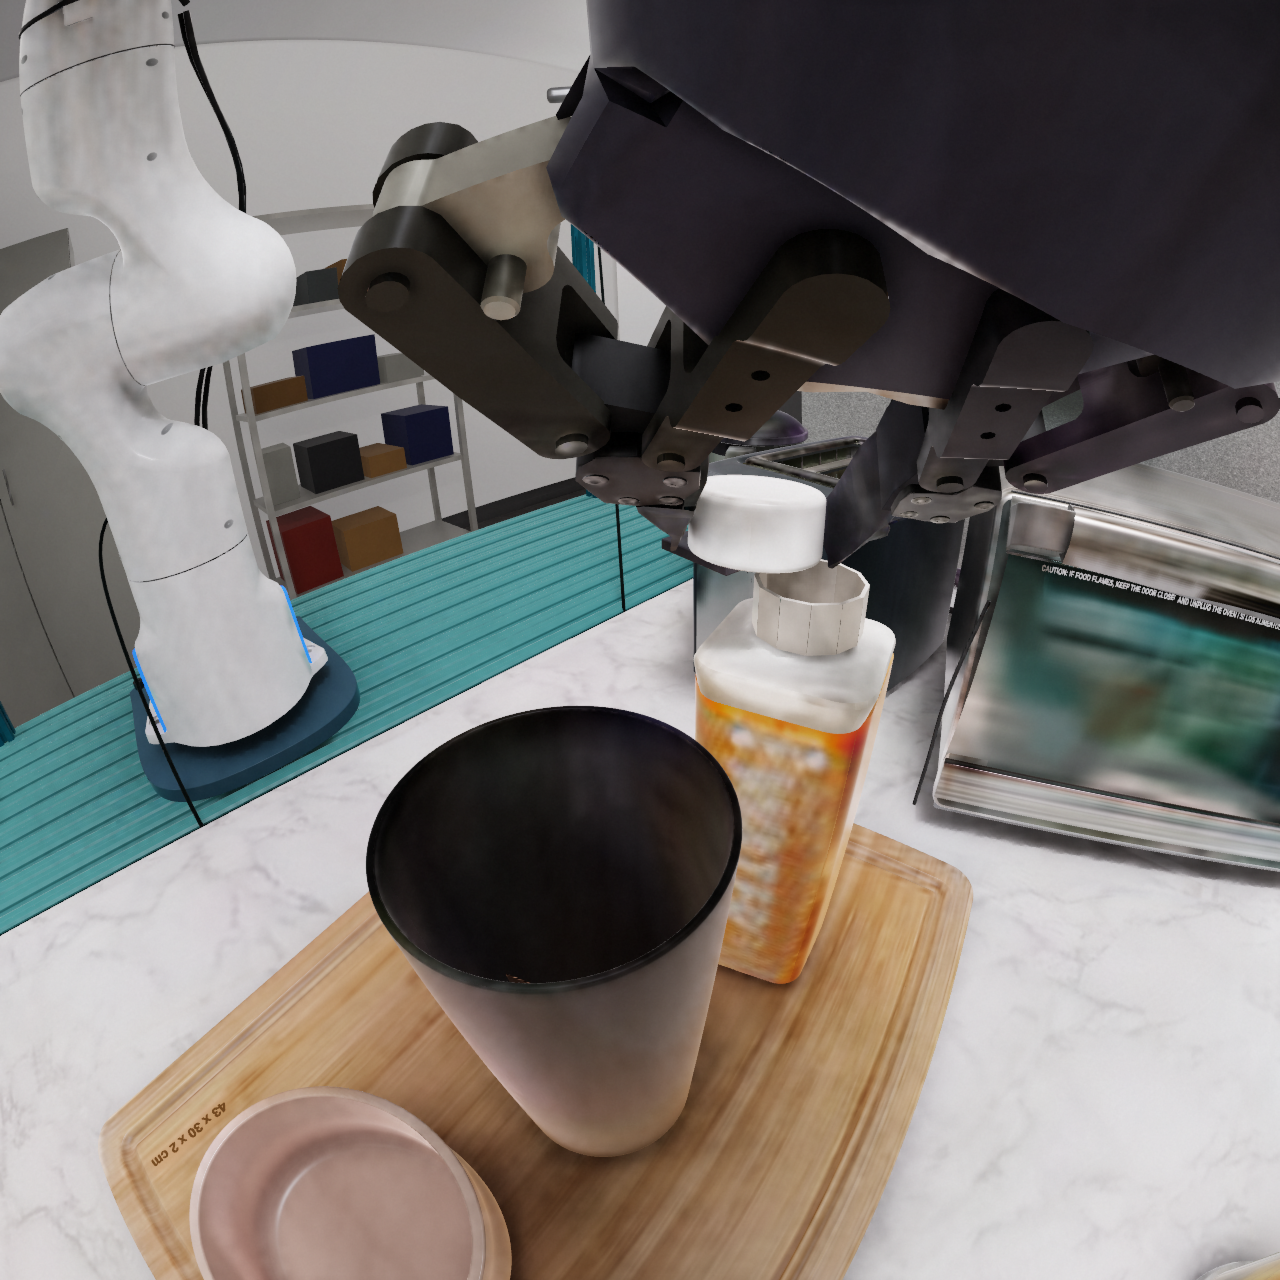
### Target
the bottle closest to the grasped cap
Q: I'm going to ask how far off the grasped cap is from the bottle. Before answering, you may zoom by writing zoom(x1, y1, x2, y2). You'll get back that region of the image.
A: zoom(520, 360, 900, 740)
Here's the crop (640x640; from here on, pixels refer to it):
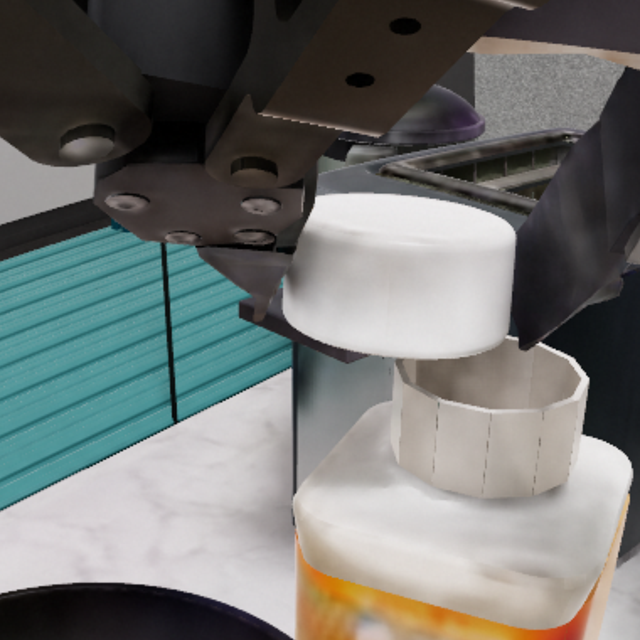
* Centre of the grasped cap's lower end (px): (395, 322)
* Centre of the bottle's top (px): (492, 369)
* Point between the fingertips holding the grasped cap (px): (393, 284)
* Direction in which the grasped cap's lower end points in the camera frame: [-0.03, 0.90, 0.44]
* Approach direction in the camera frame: [0.03, 0.87, 0.50]
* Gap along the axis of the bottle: 8.2 mm
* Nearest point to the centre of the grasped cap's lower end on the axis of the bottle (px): (495, 329)
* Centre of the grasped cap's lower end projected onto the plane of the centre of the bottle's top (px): (393, 363)
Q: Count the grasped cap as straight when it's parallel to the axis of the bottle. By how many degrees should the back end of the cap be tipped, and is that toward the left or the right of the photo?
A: 2.5°, toward the left.
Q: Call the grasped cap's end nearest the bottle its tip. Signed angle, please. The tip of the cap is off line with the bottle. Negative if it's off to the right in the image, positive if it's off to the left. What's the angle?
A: 2.5°
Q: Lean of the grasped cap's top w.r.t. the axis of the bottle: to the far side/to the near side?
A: Far side
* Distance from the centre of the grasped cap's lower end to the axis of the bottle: 18.7 mm
